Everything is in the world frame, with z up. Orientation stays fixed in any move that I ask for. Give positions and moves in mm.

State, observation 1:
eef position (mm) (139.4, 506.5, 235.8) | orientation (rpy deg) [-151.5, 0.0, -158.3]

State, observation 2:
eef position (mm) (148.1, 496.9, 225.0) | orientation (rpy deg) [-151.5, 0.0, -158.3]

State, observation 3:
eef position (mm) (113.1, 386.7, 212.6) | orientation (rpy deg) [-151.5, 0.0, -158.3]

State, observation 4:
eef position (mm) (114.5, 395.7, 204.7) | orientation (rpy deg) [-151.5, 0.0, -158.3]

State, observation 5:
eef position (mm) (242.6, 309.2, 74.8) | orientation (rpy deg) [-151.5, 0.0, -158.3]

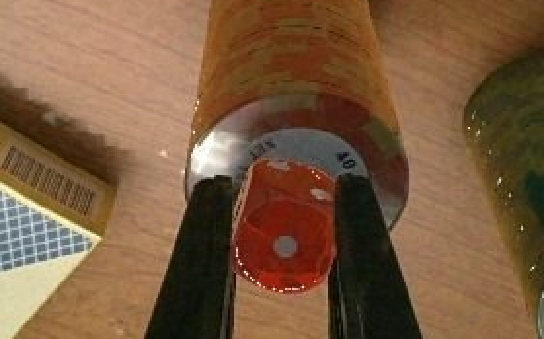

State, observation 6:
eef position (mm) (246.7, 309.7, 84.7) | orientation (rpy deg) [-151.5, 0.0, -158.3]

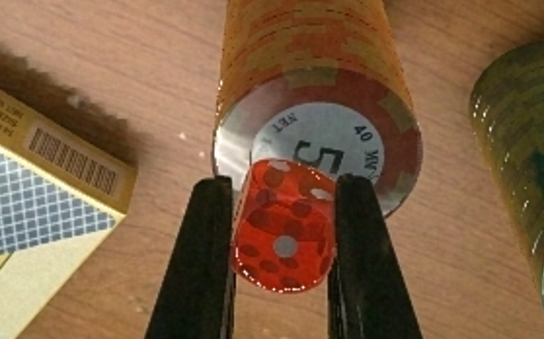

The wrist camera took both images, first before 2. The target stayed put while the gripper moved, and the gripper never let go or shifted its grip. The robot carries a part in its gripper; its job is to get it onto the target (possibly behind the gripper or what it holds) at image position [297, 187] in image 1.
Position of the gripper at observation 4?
(114.5, 395.7, 204.7)
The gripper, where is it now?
(246.7, 309.7, 84.7)
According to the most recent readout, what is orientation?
[-151.5, 0.0, -158.3]
